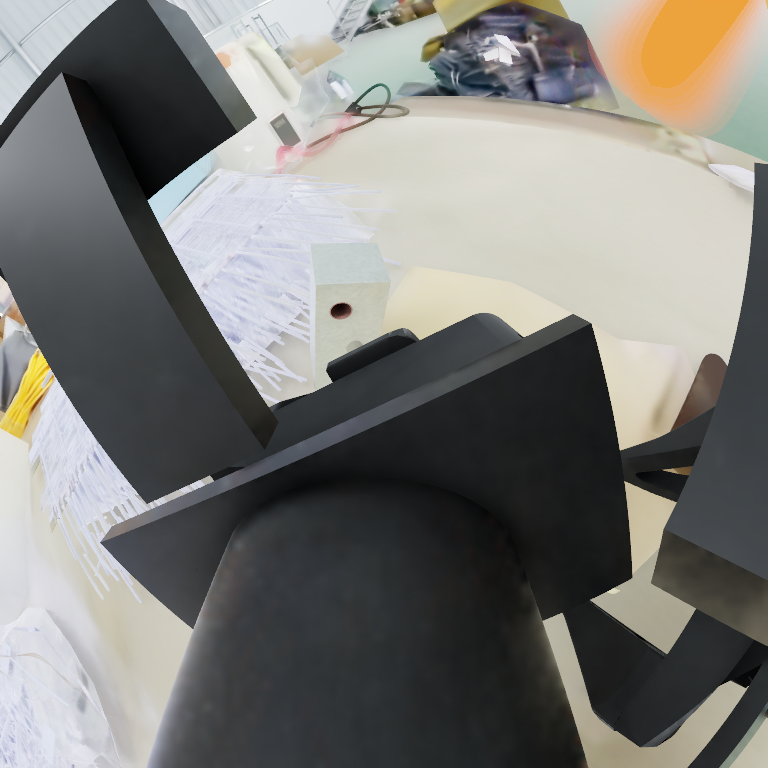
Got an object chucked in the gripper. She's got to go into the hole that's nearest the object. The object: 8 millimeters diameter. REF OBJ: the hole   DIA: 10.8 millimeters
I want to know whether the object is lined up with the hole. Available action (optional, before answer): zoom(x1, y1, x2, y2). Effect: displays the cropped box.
zoom(300, 290, 400, 390)
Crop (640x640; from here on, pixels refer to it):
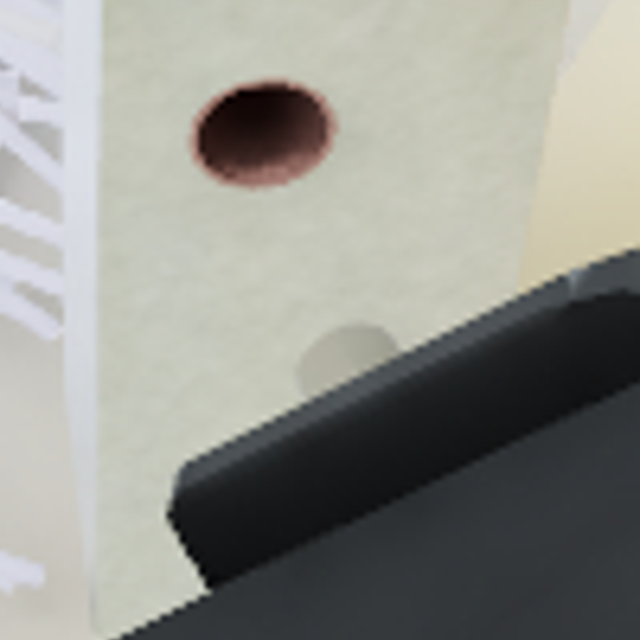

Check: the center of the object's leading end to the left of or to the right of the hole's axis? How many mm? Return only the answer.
right, 2.6 mm

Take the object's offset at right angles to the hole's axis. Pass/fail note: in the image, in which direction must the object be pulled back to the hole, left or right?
Left

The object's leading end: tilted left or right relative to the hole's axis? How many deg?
left, 13°

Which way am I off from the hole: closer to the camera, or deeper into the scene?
Closer to the camera.

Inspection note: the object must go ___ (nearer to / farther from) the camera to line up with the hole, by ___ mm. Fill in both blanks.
Farther from, 3.1 mm
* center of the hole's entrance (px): (262,134)
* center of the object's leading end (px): (344,362)
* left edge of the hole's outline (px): (197,148)
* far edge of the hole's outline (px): (272,181)
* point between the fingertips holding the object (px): (494,613)
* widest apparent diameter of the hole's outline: 133 px
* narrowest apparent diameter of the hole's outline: 96 px
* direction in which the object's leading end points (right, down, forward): [-0.42, -0.71, 0.57]
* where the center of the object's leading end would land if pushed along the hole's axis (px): (289,100)
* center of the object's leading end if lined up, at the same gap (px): (314,397)
